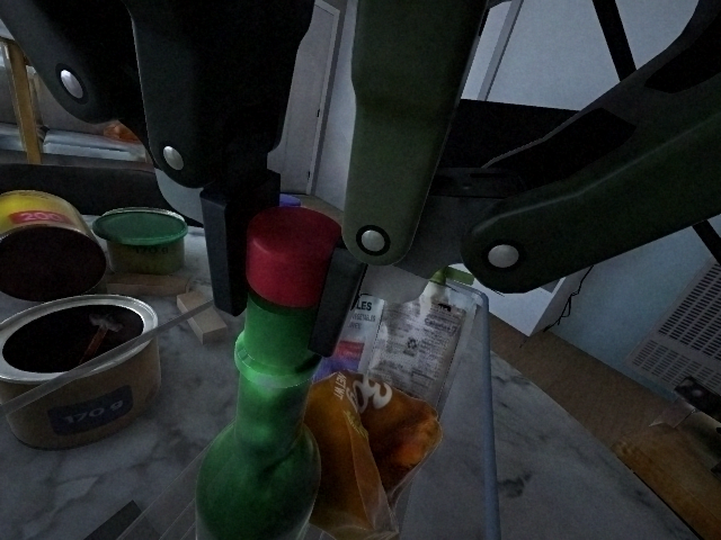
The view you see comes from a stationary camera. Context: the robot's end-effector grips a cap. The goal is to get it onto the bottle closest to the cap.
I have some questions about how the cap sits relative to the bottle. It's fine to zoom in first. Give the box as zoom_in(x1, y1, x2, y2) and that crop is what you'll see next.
zoom_in(180, 180, 360, 360)
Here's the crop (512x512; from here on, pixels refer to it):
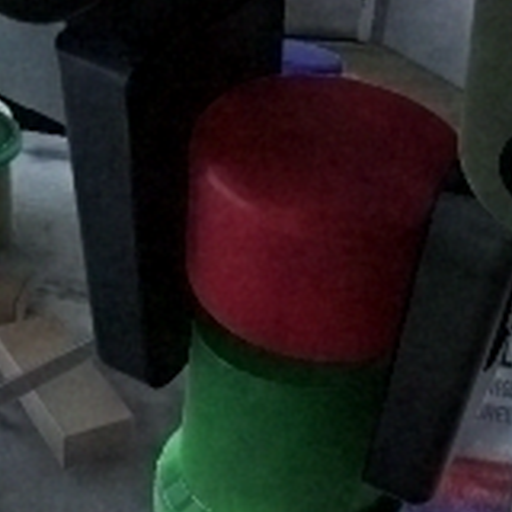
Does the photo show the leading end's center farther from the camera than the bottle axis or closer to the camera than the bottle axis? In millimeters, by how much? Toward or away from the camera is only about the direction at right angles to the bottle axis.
0 mm
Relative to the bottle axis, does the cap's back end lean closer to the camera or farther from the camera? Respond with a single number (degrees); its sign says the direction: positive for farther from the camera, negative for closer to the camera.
-14
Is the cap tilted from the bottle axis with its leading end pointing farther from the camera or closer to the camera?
farther
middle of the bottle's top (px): (310, 321)
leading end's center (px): (323, 266)
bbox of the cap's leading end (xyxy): [187, 187, 448, 362]
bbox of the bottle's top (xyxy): [193, 268, 417, 387]
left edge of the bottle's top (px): (195, 306)
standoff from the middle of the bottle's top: 6 mm
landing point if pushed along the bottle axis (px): (314, 321)
